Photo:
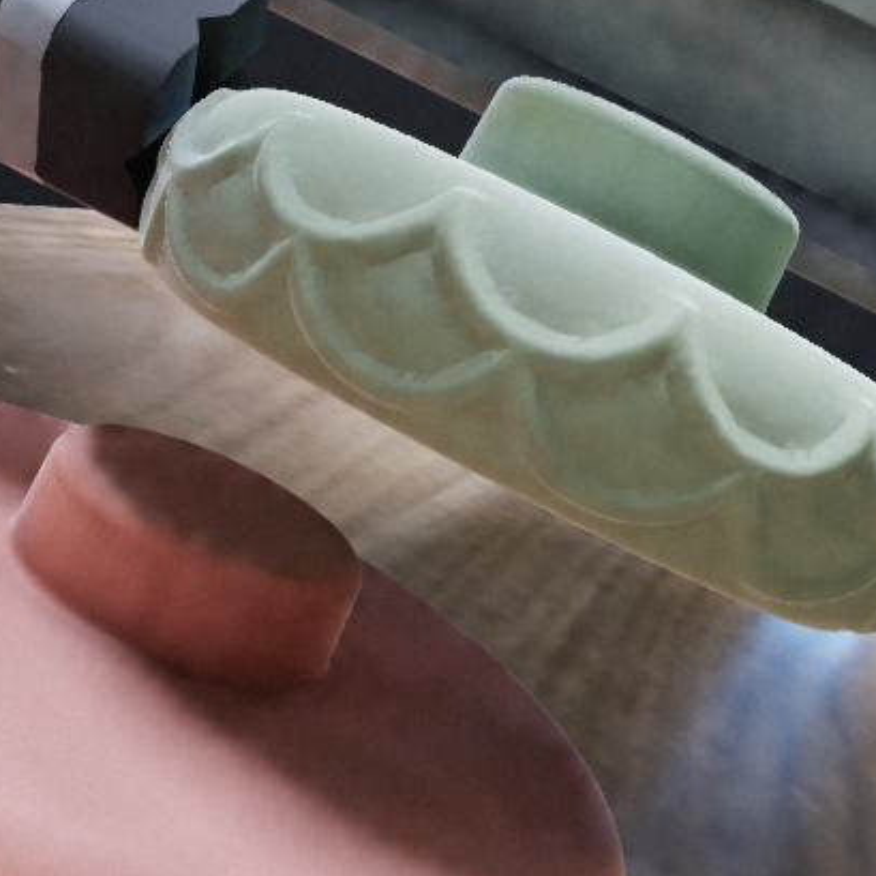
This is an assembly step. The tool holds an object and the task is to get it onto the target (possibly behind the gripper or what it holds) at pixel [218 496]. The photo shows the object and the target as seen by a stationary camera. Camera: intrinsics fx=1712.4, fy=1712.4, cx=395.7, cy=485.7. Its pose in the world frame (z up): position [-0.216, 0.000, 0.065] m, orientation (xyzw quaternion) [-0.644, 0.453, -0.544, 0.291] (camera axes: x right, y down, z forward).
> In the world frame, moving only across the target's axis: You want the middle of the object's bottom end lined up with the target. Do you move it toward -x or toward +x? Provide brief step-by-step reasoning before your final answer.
Move to the right ≈ -17.8 mm, along [-0.10, -1.00, 0.00]
Move further from the camera ≈ -6.4 mm, along [1.00, -0.10, 0.00]
x: -17.8 × -0.1 + -6.4 × 1.0 = -4.6 mm
Answer: -x
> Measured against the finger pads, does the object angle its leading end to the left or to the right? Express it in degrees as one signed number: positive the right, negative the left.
0
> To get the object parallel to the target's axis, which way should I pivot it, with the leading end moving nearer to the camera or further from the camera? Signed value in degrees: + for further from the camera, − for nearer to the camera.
+8
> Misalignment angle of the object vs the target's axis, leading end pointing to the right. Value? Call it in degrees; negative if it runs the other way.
-1
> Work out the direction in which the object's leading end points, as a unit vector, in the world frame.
[-0.14, 0.03, -0.99]
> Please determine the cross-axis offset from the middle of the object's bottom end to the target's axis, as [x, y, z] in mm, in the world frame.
[-4.6, 18.4, 0.0]
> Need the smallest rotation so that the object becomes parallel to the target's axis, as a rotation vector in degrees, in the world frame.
[-2, -8, 0]
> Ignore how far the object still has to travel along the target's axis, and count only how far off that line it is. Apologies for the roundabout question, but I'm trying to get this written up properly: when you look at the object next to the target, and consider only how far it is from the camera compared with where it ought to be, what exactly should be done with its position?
Move it closer to the camera
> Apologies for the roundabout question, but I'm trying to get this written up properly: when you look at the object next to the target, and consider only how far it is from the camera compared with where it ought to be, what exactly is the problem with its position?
It's too far from the camera
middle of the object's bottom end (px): x=494, y=456
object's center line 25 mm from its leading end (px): x=644, y=170
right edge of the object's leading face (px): x=844, y=637
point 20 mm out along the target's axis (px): x=330, y=261
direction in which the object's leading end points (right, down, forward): [-0.46, 0.88, 0.10]
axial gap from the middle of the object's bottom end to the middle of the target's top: 11.1 mm
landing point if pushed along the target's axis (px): x=432, y=576
